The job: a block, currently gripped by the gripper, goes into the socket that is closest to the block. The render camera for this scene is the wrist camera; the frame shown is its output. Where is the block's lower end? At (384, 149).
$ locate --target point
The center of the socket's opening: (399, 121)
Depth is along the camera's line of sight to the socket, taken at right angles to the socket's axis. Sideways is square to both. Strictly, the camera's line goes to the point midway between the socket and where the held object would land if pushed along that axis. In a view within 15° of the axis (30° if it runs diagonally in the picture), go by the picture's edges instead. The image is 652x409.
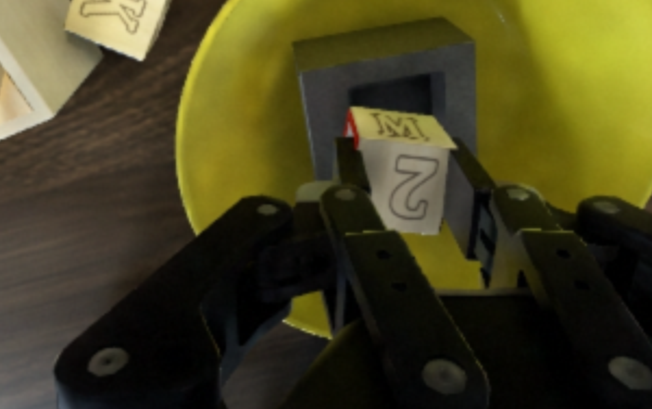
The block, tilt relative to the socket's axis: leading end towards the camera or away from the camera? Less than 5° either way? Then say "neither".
Away
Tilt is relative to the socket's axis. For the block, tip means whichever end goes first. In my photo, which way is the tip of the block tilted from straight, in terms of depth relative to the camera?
Away from the camera
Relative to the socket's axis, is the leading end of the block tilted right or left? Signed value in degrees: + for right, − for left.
0
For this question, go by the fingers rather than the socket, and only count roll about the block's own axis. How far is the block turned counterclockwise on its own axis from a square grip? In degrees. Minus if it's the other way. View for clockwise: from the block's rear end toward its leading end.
-7
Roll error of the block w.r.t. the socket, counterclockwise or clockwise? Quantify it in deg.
16° clockwise
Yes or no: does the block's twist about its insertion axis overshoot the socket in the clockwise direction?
Yes
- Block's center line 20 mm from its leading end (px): (394, 172)
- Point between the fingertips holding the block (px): (393, 166)
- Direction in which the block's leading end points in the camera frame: [-0.04, -0.28, 0.96]
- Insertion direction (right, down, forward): [-0.11, -0.40, 0.91]
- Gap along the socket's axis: 15.2 mm
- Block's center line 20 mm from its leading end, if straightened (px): (399, 179)
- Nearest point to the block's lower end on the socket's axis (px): (410, 139)
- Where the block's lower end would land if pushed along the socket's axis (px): (375, 131)
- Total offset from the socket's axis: 9.8 mm
